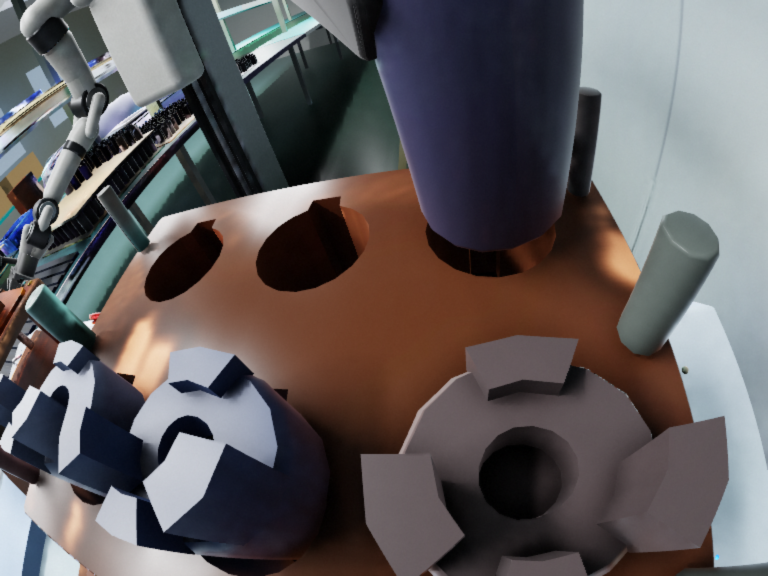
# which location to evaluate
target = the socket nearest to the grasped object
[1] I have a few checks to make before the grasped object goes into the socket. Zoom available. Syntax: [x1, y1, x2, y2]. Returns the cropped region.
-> [280, 0, 710, 430]
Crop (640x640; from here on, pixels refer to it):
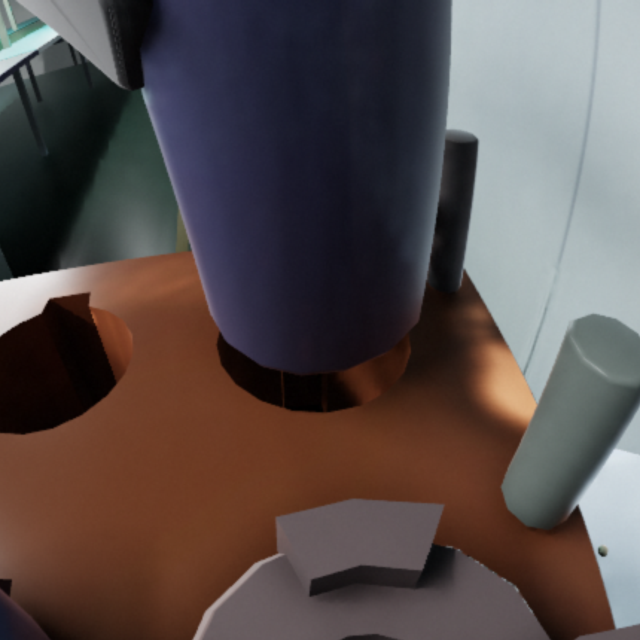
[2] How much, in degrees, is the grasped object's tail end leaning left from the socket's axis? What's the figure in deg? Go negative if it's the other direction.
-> +1
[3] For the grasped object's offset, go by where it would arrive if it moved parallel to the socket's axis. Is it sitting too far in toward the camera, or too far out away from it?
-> Too far in toward the camera
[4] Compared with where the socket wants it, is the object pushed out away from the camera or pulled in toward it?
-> Pulled in
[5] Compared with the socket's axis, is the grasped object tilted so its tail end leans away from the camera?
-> no
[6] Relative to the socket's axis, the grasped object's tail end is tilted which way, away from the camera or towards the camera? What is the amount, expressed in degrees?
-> towards, 12°
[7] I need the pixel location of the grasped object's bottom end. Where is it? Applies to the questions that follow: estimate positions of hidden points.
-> [315, 294]
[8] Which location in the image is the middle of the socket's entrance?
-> [311, 328]
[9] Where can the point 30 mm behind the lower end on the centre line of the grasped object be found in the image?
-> [298, 95]
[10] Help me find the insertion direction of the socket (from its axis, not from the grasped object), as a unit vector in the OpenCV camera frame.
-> [0.21, 0.64, 0.74]
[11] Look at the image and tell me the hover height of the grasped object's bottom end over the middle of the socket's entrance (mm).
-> 7.6 mm
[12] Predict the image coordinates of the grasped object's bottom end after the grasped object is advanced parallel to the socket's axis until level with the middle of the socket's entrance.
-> [316, 337]
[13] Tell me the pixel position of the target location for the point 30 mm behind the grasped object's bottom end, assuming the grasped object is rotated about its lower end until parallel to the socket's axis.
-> [301, 76]
